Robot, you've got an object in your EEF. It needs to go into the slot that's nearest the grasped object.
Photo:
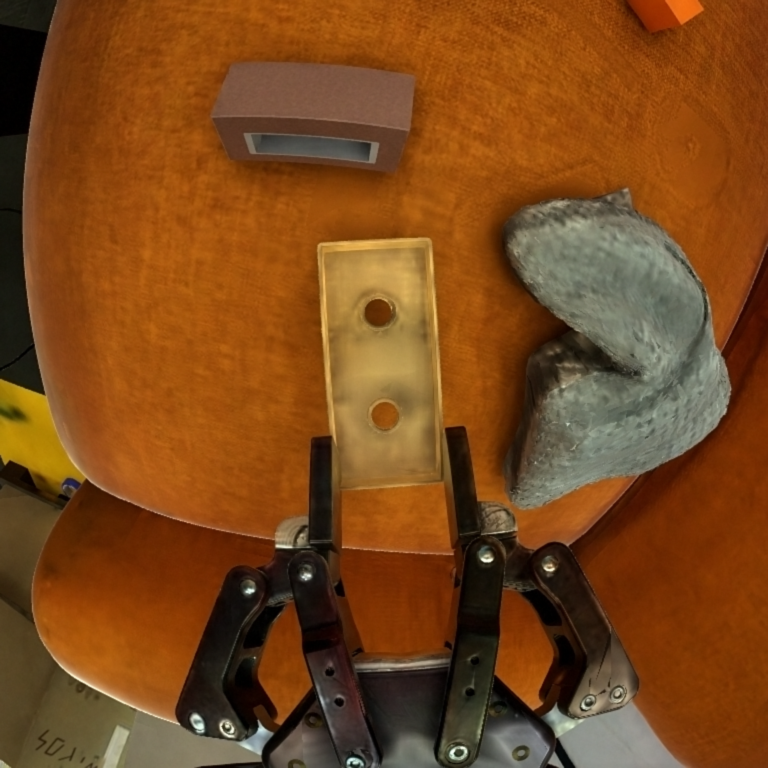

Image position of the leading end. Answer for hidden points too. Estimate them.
(374, 242)
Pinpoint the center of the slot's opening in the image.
(310, 146)
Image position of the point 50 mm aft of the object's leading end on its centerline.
(382, 382)
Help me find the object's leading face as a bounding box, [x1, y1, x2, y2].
[317, 237, 431, 250]
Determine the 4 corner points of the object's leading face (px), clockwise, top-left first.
(317, 242), (431, 237), (427, 244), (320, 250)
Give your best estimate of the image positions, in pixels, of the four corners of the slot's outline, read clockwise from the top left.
(250, 134), (371, 143), (368, 161), (256, 152)
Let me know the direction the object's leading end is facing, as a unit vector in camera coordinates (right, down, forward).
[-0.06, -1.00, -0.07]
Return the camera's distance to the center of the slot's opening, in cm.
15.0 cm
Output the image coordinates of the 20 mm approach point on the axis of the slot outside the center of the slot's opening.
(301, 192)
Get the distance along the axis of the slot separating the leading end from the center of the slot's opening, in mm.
33 mm
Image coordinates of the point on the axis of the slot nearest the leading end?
(295, 224)
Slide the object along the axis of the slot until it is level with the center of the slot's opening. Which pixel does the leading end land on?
(383, 167)
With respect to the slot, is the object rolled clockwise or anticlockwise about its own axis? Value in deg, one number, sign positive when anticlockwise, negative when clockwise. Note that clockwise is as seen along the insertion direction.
4
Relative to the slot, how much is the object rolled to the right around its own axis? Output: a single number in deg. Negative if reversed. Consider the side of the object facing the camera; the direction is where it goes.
-4
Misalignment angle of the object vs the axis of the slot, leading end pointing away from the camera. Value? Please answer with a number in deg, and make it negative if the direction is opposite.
-3
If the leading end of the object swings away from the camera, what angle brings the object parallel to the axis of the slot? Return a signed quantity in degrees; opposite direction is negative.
3
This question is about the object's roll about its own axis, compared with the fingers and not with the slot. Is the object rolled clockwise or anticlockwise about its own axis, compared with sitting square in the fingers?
clockwise
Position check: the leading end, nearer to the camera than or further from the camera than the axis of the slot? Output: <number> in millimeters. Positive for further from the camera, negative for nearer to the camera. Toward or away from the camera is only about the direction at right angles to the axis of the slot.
8
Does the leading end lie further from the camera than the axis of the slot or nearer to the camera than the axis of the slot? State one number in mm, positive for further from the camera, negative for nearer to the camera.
8
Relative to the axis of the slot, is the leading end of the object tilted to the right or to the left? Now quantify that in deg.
left, 10 degrees
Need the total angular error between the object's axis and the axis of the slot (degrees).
10 degrees
